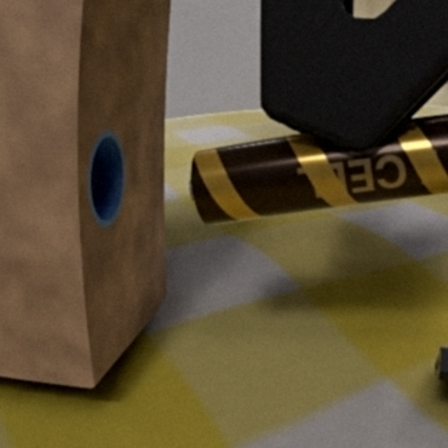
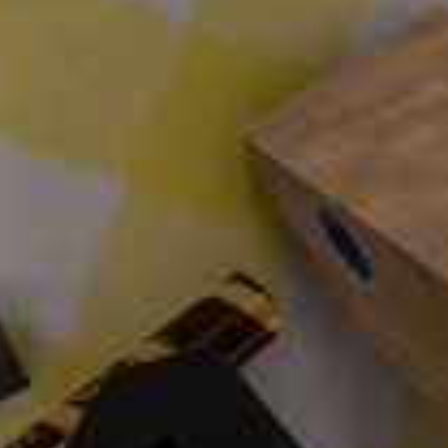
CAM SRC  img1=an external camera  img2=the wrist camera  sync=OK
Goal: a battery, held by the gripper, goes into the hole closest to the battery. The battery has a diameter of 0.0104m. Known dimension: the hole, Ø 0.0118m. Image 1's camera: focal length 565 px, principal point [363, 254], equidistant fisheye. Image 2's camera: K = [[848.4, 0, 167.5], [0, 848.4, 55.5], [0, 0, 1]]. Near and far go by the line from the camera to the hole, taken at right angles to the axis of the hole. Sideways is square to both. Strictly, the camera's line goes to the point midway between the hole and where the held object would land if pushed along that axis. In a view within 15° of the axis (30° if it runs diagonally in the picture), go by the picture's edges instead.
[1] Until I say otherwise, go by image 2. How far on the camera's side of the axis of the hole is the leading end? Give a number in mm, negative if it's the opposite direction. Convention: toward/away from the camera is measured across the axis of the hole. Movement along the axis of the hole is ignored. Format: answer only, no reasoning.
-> -1.6

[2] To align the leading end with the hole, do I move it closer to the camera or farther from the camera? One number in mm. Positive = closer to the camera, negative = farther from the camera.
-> +1.6

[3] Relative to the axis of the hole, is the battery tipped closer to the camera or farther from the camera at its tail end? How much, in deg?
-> 12° closer

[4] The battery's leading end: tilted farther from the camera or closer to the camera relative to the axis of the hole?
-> Farther

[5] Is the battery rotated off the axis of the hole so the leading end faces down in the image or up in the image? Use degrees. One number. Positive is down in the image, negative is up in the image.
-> -3

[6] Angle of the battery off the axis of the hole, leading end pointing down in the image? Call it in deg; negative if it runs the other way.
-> -3
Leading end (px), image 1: [193, 189]
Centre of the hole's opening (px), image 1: [107, 178]
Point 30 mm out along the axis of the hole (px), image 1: [320, 185]
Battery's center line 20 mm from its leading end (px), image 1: [337, 167]
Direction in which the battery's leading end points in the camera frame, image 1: [-0.99, 0.13, 0.06]
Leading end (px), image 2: [267, 295]
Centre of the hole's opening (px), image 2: [343, 243]
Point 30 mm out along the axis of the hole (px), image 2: [159, 371]
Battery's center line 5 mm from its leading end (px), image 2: [239, 317]
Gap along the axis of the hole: 12.6 mm
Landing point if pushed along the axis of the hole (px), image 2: [341, 244]
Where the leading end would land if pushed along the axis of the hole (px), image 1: [110, 187]

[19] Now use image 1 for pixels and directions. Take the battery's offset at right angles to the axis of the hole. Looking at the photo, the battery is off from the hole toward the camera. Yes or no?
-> No

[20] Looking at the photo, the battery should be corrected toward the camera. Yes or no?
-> Yes

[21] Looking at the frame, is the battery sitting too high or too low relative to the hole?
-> Too low

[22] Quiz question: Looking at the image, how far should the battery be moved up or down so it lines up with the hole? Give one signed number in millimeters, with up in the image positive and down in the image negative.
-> +1.2 mm
